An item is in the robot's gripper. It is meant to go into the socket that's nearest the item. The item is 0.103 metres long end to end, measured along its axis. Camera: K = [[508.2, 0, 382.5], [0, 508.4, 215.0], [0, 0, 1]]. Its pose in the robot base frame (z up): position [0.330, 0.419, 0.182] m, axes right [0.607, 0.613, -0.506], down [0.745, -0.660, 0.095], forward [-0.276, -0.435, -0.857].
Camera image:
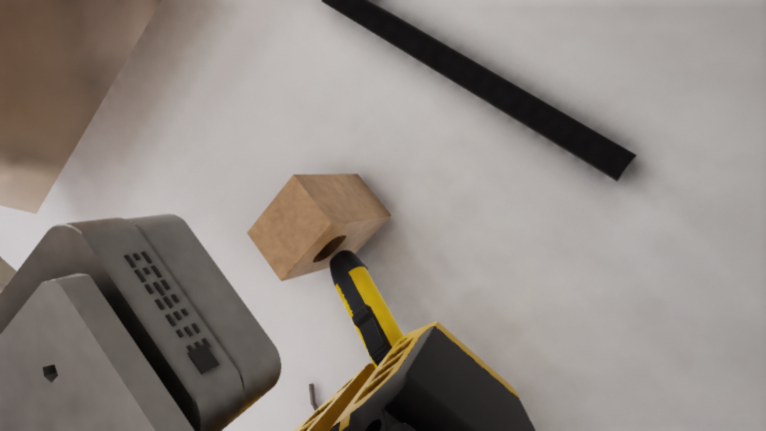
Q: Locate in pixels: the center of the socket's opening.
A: (329,249)
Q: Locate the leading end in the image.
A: (340,256)
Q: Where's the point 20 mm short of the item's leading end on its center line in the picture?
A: (362,298)
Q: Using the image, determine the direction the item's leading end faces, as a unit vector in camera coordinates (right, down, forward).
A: [-0.46, -0.76, 0.46]
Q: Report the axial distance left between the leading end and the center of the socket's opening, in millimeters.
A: 2
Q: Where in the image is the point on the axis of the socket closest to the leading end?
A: (332,253)
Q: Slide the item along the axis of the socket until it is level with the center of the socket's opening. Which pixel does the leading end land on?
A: (336,252)
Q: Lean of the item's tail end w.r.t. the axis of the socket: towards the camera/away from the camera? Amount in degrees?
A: 10 degrees towards
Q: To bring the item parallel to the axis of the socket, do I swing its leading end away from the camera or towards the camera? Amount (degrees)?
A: 10 degrees towards
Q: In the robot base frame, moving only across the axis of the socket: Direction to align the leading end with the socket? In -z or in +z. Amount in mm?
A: 9 mm +z
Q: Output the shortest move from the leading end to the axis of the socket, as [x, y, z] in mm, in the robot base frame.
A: [0.0, 4.2, 9.0]
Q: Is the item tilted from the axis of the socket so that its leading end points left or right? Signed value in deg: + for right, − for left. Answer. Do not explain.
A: 8
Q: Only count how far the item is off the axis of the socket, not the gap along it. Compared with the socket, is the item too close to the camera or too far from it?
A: Too far
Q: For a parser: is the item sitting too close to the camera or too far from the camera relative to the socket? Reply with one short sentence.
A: It is too far from the camera.
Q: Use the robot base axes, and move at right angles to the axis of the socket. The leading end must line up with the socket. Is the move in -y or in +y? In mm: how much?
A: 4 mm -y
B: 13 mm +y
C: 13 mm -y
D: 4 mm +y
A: D
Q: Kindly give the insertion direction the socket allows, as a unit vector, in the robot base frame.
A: [-1.00, 0.00, 0.00]
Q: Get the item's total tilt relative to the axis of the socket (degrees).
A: 13
